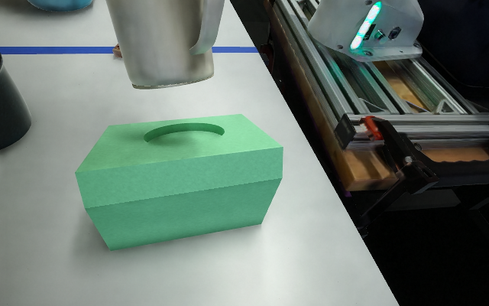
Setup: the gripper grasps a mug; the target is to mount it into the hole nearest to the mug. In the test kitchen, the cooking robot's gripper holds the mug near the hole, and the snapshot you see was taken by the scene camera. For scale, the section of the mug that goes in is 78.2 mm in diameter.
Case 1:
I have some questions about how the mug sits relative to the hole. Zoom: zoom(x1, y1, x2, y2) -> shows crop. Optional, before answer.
zoom(80, 0, 300, 220)
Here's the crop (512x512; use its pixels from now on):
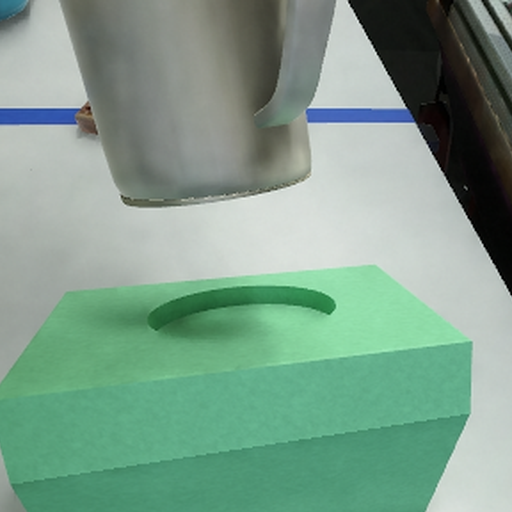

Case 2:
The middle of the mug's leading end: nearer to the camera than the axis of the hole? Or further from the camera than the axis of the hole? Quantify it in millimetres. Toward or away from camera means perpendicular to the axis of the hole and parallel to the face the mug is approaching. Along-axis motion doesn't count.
Unclear from this view: somewhere between 15.0 mm nearer and 3.0 mm nearer. I'd look again from closer, or from another side.

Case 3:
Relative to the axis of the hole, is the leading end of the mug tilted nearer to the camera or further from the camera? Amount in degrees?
further, 2°

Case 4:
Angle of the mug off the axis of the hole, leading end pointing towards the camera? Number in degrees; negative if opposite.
-2

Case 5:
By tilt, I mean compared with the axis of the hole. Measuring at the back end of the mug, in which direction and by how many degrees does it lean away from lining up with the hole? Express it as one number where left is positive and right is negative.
+6°

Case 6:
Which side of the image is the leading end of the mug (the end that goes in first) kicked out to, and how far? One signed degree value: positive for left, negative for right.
-6°

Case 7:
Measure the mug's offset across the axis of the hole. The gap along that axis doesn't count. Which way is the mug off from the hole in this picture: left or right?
left

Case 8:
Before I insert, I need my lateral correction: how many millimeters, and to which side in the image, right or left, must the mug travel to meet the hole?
4.6 mm, right
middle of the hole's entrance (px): (243, 308)
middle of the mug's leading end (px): (219, 186)
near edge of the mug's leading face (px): (220, 201)
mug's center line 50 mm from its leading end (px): (190, 51)
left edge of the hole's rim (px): (147, 317)
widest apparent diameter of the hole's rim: 189 px
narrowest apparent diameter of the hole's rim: 52 px
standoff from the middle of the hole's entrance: 54.7 mm
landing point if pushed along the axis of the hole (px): (233, 314)
